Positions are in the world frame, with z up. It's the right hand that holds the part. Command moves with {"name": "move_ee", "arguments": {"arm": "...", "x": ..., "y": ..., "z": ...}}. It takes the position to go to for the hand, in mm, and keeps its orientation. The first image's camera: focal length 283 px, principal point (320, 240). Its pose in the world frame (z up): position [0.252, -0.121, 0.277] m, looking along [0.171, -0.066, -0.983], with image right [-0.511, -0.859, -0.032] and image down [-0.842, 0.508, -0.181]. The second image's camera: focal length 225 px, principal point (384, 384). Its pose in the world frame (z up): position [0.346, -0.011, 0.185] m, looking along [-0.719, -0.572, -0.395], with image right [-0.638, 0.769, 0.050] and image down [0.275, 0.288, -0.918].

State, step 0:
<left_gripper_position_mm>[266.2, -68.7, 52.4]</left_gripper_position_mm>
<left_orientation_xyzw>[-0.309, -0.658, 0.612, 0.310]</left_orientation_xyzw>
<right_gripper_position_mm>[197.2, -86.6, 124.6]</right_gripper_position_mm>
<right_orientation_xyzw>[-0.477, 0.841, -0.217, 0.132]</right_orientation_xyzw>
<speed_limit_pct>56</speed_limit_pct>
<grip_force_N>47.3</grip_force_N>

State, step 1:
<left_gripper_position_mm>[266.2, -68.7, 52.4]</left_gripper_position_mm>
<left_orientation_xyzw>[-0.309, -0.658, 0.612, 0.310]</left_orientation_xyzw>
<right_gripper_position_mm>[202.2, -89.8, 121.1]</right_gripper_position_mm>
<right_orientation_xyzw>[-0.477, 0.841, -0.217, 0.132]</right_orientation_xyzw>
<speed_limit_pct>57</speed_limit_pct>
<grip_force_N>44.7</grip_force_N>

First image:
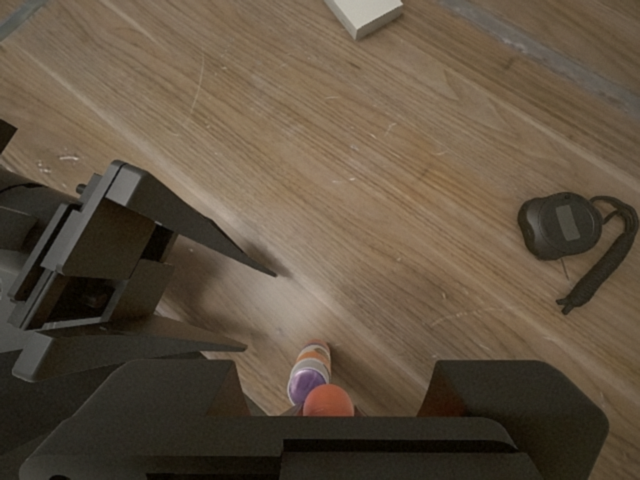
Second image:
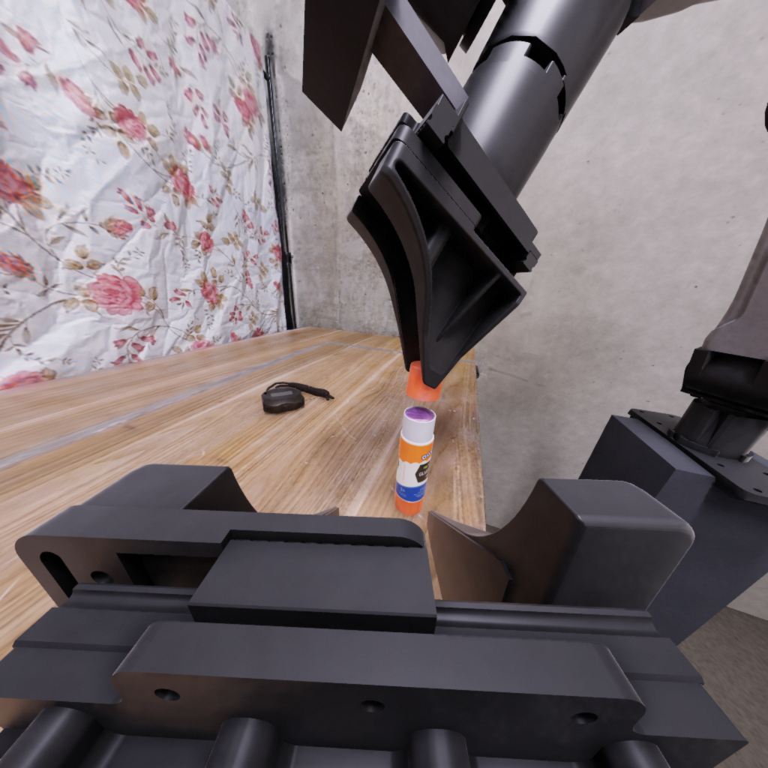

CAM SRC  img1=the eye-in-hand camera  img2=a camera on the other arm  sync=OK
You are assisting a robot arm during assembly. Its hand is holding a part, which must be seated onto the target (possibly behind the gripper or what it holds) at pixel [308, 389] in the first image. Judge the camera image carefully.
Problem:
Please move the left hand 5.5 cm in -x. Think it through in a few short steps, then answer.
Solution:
Now at [266.2, -68.7, 52.4]
Move by [-55.0, 0.0, 0.0]
x: 266.2 - 55.0 = 211.2
y: -68.7 + 0.0 = -68.7
z: 52.4 + 0.0 = 52.4
Final answer: {"name": "move_ee", "arguments": {"arm": "left", "x": 211.2, "y": -68.7, "z": 52.4}}

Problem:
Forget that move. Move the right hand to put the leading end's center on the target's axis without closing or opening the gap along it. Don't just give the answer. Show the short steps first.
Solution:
Now at [202.2, -89.8, 121.1]
Move by [12.2, 6.5, 0.0]
x: 202.2 + 12.2 = 214.4
y: -89.8 + 6.5 = -83.3
z: 121.1 + 0.0 = 121.1
Final answer: {"name": "move_ee", "arguments": {"arm": "right", "x": 214.4, "y": -83.3, "z": 121.1}}
